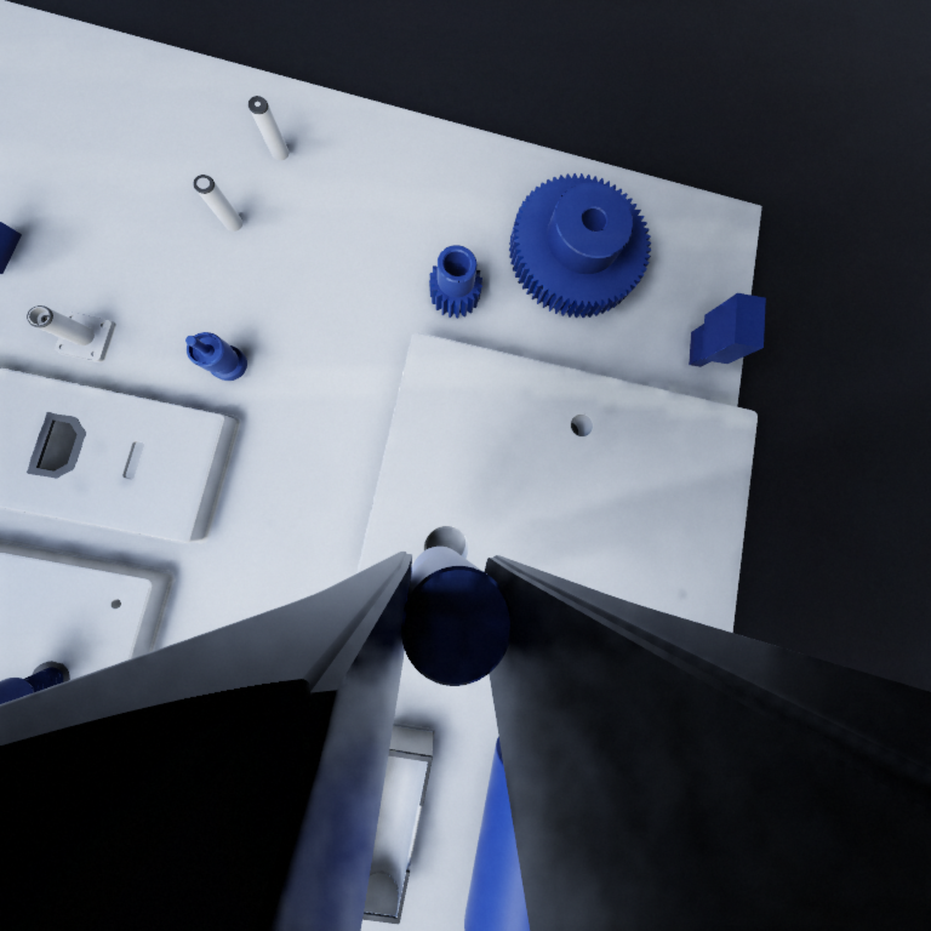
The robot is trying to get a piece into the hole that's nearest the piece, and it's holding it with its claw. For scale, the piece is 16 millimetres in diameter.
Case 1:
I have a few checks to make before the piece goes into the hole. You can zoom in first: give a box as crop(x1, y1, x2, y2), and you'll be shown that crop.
crop(330, 440, 600, 710)
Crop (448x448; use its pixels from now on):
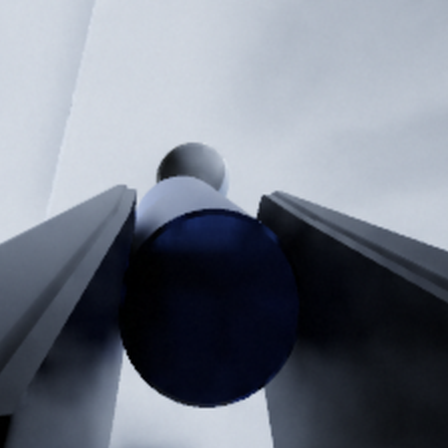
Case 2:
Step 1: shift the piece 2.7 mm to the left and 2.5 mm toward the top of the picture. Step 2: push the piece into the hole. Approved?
Not yet. That move goes the wrong way. Tilt the piece's rear end 3 deg to the left and 5 deg toward the bottom of the picture, pivoting on its leading end. Shift the piece 2.7 mm to the right and 2.5 mm toward the top of the picture. Then guide it straight in.
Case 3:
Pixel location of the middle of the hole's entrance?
(193, 179)
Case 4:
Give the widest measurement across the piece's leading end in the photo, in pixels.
97
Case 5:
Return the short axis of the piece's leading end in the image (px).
92
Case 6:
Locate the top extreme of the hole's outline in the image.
(193, 142)
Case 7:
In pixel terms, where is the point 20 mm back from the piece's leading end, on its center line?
(189, 244)
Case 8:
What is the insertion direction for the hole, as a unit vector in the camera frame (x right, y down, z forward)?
[-0.08, 0.09, 0.99]
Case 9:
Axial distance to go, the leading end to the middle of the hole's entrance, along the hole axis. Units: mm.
Unclear from nearly end-on: about 24 to 38 mm. A side view would help.
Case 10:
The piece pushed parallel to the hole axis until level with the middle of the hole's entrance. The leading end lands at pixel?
(181, 191)
